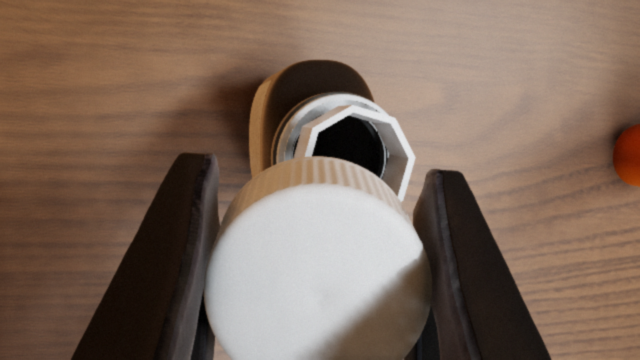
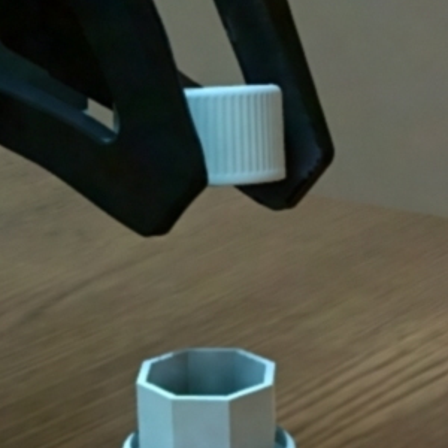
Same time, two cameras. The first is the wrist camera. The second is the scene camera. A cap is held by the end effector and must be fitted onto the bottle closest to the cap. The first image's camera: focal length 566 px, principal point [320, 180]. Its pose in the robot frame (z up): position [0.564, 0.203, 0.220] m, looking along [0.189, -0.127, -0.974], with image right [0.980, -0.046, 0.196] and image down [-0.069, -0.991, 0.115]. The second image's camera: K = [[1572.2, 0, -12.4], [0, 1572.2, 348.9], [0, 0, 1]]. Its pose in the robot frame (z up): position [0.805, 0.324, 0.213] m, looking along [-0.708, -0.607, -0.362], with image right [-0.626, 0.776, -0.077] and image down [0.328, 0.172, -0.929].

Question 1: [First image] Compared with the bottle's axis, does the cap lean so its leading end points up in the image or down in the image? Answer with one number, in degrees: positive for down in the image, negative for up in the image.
-7
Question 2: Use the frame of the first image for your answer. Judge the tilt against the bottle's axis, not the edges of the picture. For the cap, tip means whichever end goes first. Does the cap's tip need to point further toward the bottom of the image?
Yes
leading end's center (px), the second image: [199, 181]
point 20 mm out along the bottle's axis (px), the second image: [202, 261]
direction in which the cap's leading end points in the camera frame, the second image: [0.05, 0.98, 0.17]
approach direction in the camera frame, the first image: [-0.20, -0.12, 0.97]
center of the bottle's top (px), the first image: [358, 165]
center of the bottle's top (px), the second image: [206, 372]
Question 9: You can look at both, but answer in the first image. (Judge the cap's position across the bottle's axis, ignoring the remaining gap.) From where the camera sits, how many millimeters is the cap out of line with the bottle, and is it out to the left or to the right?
14.5 mm, to the left
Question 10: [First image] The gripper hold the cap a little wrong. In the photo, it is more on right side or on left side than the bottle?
Left side
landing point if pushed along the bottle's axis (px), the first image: [288, 217]
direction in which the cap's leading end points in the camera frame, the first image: [-0.03, -0.23, 0.97]
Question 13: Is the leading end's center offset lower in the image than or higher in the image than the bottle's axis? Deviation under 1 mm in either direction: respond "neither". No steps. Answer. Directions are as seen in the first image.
lower
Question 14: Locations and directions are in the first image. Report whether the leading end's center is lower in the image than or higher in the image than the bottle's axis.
lower
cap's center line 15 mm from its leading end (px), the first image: [318, 294]
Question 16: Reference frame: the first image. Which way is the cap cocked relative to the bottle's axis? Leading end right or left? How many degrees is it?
right, 10°
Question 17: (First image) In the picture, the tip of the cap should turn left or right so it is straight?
left
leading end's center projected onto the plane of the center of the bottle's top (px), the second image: [203, 335]
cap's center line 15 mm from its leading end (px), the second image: [196, 94]
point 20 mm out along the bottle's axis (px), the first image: [390, 175]
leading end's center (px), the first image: [316, 251]
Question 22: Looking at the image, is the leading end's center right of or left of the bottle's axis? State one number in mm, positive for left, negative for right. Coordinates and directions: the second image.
0.2
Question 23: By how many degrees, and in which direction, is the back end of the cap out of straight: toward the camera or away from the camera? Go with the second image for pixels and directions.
12°, away from the camera
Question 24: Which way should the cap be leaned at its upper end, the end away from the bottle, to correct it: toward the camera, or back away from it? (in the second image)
Toward the camera
